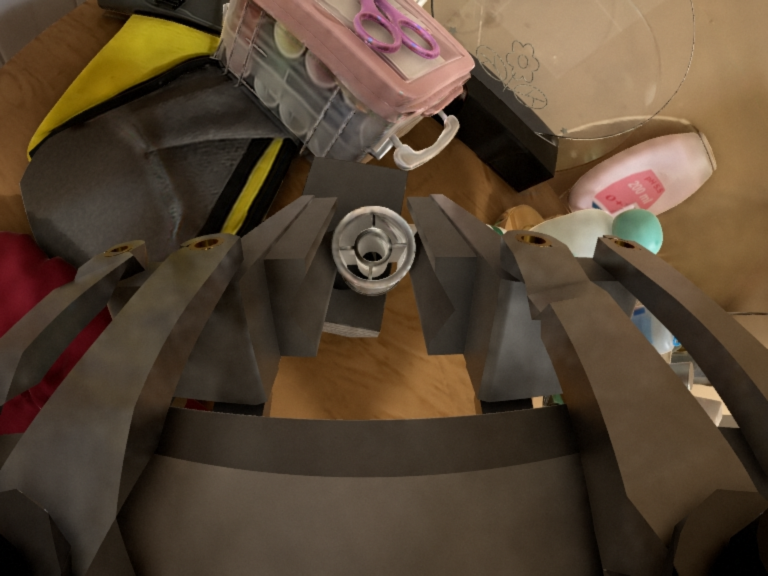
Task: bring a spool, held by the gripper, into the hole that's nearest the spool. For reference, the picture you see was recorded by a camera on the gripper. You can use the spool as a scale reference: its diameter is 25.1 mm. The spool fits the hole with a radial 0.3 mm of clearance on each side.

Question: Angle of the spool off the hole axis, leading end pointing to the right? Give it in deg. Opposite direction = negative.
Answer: 1
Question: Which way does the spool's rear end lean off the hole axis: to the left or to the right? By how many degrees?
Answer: left, 1°
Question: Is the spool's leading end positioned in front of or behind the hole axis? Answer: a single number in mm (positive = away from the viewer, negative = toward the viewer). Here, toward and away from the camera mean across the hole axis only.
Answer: -4.3
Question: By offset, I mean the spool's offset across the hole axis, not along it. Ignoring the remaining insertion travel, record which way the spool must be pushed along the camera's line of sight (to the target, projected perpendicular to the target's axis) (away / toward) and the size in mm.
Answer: Away, 4.3 mm
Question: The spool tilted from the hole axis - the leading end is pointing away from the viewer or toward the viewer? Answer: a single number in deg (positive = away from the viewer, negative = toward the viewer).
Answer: 8
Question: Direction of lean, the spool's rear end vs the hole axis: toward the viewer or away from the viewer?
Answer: toward
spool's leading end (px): (372, 263)
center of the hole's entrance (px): (343, 258)
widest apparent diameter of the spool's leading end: 66 px
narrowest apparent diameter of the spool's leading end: 65 px
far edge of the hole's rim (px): (342, 228)
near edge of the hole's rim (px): (345, 289)
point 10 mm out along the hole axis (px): (342, 249)
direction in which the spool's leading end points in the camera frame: [-0.04, 0.07, 1.00]
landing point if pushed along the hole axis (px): (371, 266)
